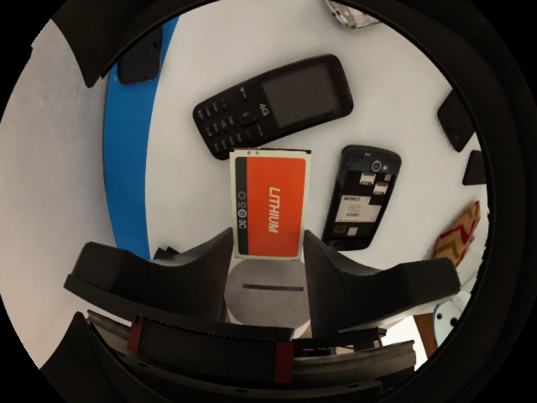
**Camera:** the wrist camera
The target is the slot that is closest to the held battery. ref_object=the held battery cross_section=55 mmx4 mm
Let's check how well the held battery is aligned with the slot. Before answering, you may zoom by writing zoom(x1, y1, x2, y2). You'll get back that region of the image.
zoom(190, 120, 430, 360)
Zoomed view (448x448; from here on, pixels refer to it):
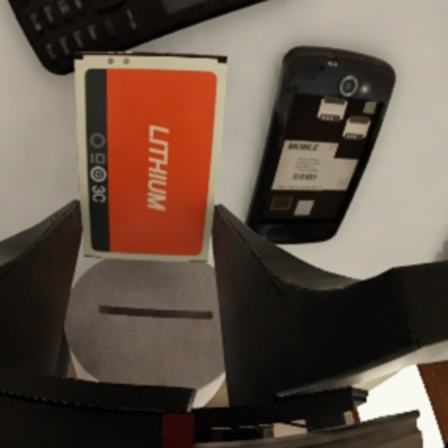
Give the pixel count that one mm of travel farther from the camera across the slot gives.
1.7
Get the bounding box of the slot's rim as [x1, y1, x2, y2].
[97, 305, 213, 319]
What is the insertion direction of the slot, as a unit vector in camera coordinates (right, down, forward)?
[-0.04, 0.84, 0.54]
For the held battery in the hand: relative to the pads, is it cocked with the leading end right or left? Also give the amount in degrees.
0 deg
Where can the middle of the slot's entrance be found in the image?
[155, 313]
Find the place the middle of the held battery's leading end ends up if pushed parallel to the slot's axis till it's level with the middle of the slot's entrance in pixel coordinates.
[143, 295]
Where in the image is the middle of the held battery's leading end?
[145, 257]
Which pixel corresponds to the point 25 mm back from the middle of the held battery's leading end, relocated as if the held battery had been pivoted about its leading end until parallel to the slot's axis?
[147, 216]
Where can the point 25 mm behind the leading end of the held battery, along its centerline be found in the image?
[146, 208]
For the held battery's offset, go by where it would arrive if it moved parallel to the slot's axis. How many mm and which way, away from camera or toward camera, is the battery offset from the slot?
10.1 mm away from the camera.
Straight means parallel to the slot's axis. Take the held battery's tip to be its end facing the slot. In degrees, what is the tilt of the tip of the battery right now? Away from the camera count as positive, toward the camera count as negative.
-13°
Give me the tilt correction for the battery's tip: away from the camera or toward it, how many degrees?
Away from the camera, 13°
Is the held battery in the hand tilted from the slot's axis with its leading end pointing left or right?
right
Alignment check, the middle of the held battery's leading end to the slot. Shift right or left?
right
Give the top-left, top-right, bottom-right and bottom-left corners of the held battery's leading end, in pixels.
[86, 251], [205, 256], [206, 262], [84, 256]
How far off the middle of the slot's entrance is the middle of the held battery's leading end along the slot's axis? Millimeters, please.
29.6 mm
